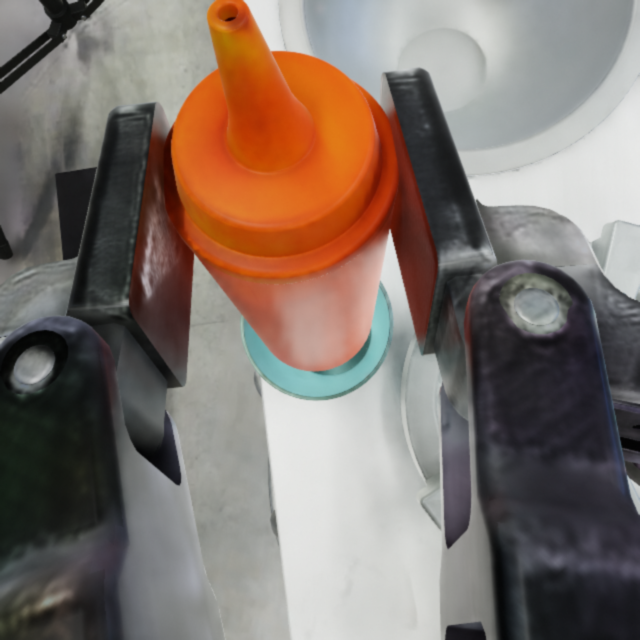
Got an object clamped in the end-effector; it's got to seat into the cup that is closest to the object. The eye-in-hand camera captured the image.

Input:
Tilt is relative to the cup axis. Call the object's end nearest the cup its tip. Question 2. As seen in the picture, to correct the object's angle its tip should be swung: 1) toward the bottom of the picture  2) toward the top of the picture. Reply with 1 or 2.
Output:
2

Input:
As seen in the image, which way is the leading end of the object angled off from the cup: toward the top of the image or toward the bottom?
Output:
bottom

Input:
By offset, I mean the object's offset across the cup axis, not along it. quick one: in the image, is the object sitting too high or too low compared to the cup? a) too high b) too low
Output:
a

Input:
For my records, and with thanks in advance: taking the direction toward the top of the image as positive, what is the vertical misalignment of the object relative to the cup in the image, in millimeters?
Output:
+2 mm

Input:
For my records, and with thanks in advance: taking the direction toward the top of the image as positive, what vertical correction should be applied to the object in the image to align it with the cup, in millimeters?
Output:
-2 mm
